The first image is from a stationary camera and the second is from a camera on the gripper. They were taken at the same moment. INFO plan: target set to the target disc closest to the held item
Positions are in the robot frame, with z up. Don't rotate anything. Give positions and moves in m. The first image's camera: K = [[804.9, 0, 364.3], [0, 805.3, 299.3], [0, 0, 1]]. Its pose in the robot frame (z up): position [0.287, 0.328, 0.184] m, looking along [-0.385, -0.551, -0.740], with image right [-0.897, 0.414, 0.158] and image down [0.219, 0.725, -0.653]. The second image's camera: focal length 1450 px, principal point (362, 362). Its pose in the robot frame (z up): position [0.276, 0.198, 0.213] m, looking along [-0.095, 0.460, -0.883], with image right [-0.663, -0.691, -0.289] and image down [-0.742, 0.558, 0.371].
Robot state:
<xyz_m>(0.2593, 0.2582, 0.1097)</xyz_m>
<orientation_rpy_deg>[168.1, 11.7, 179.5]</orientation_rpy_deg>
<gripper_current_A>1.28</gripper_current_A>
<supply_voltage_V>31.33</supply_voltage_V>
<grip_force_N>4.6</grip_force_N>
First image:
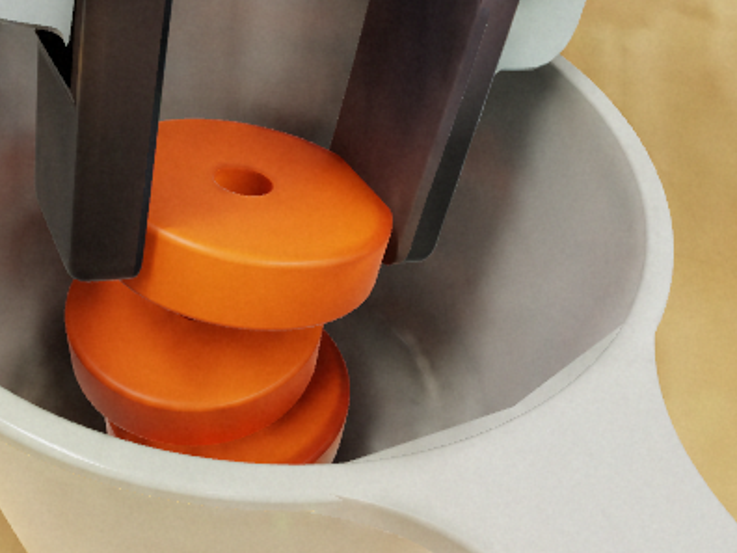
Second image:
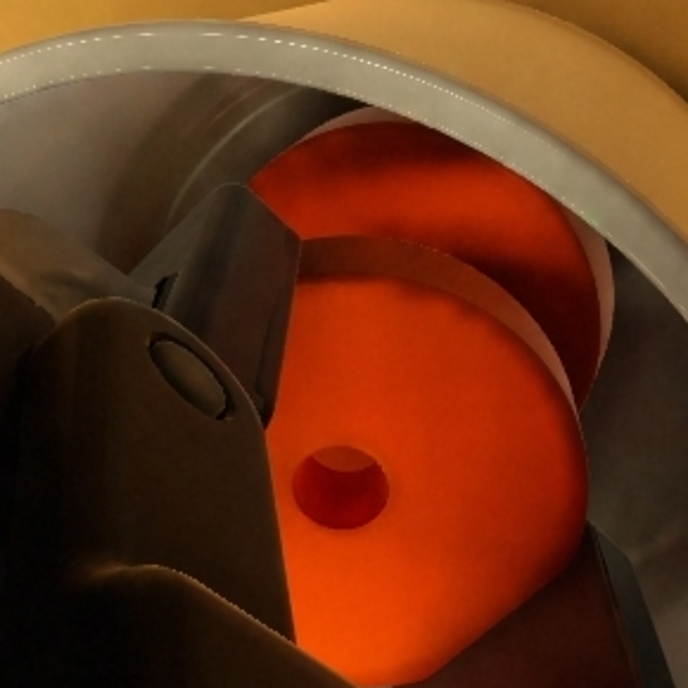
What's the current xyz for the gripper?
(0.2593, 0.2582, 0.1097)
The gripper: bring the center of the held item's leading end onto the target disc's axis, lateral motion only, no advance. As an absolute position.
(0.2636, 0.2546, 0.1097)
